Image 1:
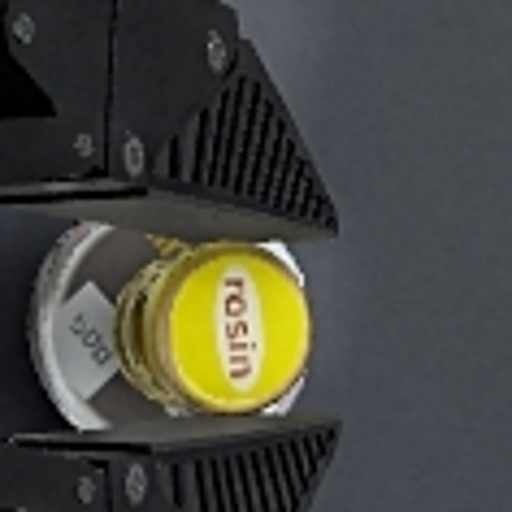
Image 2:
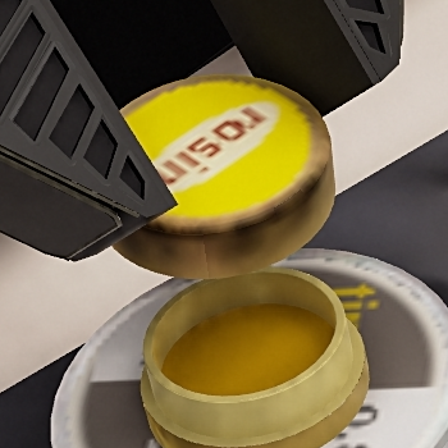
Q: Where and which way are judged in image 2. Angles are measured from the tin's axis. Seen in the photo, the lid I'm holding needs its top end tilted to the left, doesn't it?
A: Yes
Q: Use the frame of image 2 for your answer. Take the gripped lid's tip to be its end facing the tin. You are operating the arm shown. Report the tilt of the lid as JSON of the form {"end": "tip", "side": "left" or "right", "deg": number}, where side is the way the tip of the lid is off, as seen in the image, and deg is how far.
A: {"end": "tip", "side": "left", "deg": 4.0}
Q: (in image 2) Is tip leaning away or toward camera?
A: away
